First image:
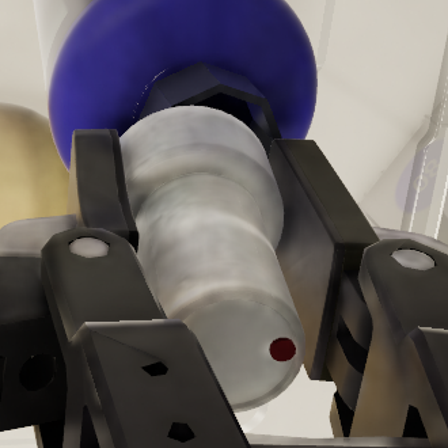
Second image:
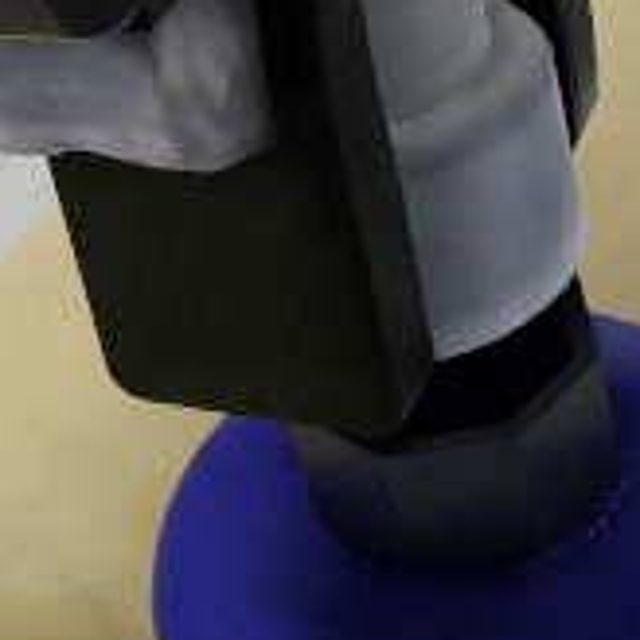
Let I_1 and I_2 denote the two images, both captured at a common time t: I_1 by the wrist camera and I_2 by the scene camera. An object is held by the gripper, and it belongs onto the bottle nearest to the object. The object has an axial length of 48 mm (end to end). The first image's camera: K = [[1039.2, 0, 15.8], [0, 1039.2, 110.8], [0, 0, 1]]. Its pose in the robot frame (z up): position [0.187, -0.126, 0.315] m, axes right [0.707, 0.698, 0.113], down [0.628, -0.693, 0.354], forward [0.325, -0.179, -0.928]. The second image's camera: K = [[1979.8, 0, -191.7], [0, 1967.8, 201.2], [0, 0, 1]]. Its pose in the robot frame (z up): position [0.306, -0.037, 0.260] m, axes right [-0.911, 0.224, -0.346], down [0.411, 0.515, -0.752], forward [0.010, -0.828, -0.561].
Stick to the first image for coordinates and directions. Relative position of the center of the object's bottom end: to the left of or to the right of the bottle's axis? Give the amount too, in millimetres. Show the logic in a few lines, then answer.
Leading end at [185, 182], bottle at [217, 148]
Gap along the axis ≈ 2.1 mm
Pushed straight on, it lands at [181, 177]
Its miss has a component of 34.3 px left
Scale that way ≈ 5.82 px/mm
Offset = 34.3 / 5.82 = 5.9 mm
Answer: Left, 5.9 mm

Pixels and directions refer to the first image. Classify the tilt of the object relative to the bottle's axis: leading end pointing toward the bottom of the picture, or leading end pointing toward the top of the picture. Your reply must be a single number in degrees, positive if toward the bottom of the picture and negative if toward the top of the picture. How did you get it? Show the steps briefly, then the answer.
Leading end at [185, 182]
30 mm back along its center line: [218, 278]
If it were straight, that would be at [241, 271]
The difference has a component of 6.0 px toward the bottom of the picture
At about 6.31 px/mm, that's 6.0 / 6.31 = 1.0 mm
Its back end leans asin(1.0 / 30) = 2° that way, so its leading end points toward the top of the picture
Answer: -2

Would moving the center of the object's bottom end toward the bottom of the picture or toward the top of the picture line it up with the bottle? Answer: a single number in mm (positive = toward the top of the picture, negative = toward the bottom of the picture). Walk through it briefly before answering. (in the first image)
Leading end at [185, 182], bottle at [217, 148]
Gap along the axis ≈ 2.1 mm
Pushed straight on, it lands at [181, 177]
Its miss has a component of 27.4 px toward the bottom of the picture
Scale that way ≈ 5.48 px/mm
Offset = 27.4 / 5.48 = 5.0 mm
Answer: 5.0
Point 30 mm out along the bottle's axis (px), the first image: [280, 230]
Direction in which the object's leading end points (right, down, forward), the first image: [-0.01, -0.39, 0.92]
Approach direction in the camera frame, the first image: [-0.11, -0.35, 0.93]
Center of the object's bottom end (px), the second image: [382, 255]
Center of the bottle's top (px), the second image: [430, 339]
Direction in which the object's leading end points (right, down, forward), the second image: [0.32, 0.82, 0.48]
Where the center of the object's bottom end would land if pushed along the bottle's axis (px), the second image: [387, 276]
